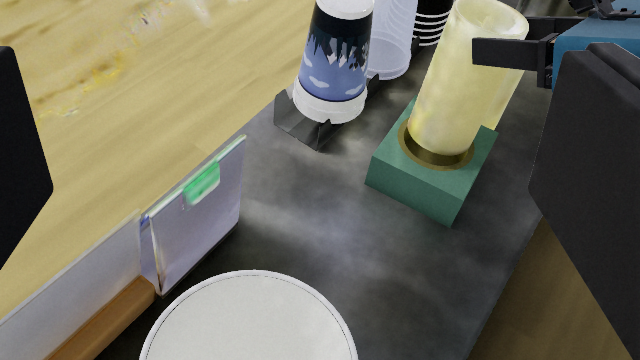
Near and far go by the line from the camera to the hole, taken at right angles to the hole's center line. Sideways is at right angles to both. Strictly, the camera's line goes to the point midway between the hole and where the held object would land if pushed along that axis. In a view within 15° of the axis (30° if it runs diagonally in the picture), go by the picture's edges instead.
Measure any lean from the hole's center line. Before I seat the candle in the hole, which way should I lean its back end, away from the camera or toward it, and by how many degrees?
Toward the camera, by 8 degrees.
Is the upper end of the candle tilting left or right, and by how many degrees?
Right, 2 degrees
